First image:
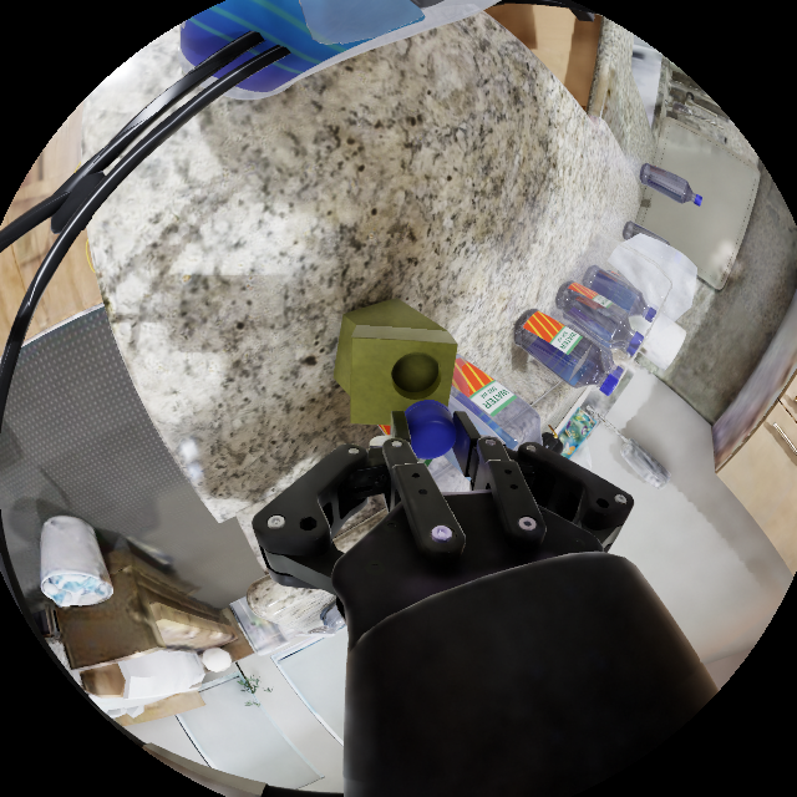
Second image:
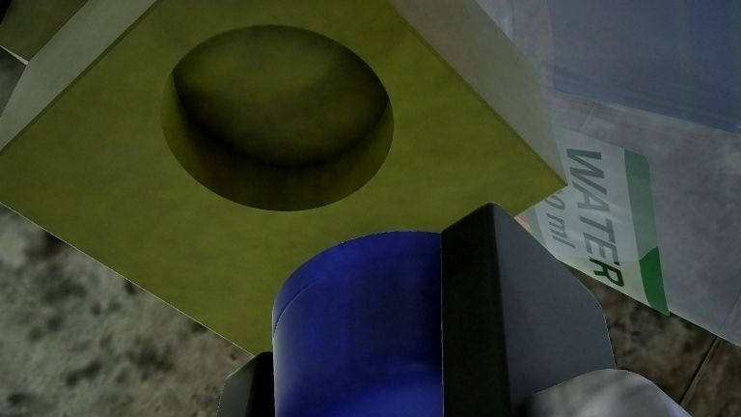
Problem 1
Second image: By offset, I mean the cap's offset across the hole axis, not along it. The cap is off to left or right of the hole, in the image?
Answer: Right
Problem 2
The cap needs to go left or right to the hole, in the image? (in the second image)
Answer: Left
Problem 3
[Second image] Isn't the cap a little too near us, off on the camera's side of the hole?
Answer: No
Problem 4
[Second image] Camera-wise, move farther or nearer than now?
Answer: Nearer
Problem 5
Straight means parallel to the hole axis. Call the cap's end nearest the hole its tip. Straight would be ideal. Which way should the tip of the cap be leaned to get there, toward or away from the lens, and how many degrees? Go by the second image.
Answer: Away from the lens, 1.8°
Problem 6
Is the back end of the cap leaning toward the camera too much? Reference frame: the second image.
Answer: No
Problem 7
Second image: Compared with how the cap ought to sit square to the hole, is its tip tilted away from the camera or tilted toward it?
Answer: Toward it
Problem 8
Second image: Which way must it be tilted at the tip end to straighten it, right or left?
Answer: right
